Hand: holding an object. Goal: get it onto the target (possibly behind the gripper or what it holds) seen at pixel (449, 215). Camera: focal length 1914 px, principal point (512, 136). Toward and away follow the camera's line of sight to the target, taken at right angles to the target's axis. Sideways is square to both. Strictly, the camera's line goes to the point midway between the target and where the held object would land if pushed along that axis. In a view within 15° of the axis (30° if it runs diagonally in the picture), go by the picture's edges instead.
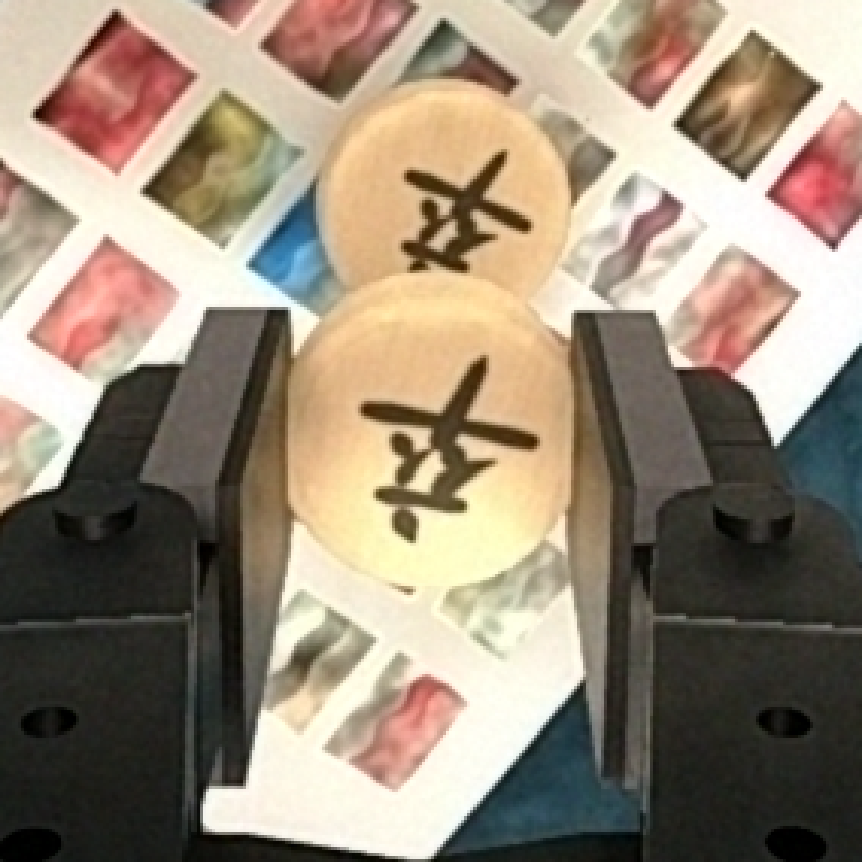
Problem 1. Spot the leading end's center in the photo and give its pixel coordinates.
(431, 409)
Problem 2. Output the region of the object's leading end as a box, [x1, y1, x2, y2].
[284, 267, 576, 547]
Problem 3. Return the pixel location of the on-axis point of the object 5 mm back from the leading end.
(430, 428)
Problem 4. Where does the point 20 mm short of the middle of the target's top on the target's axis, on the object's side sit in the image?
(480, 260)
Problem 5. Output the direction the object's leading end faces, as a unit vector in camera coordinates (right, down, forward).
[-0.03, -0.18, 0.98]
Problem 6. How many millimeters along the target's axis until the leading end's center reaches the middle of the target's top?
Unclear from nearly end-on: probably 19 to 39 mm. A side view would settle it.
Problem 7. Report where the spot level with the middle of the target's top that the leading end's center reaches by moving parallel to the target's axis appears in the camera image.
(396, 328)
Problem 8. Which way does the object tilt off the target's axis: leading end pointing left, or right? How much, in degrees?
right, 7.5 degrees
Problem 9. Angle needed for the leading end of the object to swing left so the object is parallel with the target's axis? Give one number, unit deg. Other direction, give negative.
7.5
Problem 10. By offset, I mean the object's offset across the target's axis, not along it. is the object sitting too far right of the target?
no
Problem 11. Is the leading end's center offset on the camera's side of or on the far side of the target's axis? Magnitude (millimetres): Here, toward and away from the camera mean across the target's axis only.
far side, 7.7 mm
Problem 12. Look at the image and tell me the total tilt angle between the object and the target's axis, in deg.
8.0 degrees
